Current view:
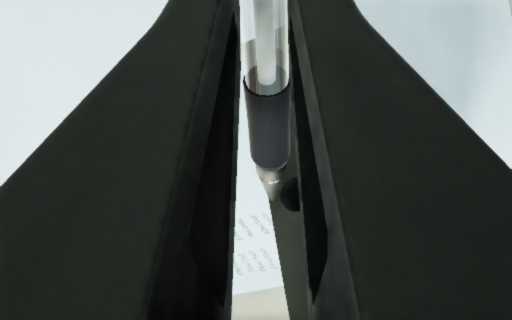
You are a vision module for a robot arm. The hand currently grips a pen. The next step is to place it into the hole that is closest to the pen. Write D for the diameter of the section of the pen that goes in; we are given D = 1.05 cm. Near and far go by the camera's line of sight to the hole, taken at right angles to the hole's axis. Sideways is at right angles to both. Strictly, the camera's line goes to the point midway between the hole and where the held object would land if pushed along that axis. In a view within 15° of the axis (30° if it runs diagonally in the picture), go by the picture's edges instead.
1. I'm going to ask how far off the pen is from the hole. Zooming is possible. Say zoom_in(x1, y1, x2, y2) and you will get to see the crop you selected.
zoom_in(180, 120, 350, 290)
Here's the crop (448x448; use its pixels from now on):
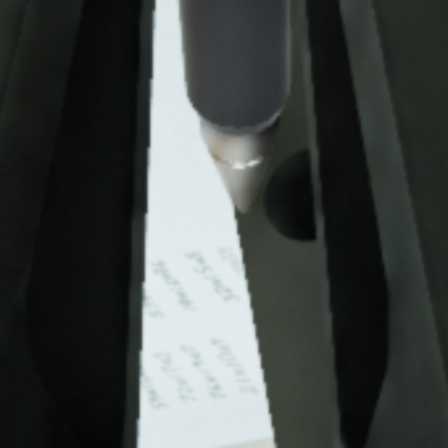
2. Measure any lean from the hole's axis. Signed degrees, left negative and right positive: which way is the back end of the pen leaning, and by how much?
+20°
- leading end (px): [243, 209]
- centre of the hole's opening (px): [311, 193]
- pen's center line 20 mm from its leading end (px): [238, 112]
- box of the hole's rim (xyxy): [263, 147, 360, 241]
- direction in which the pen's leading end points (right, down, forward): [0.05, 0.56, 0.82]
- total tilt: 22°
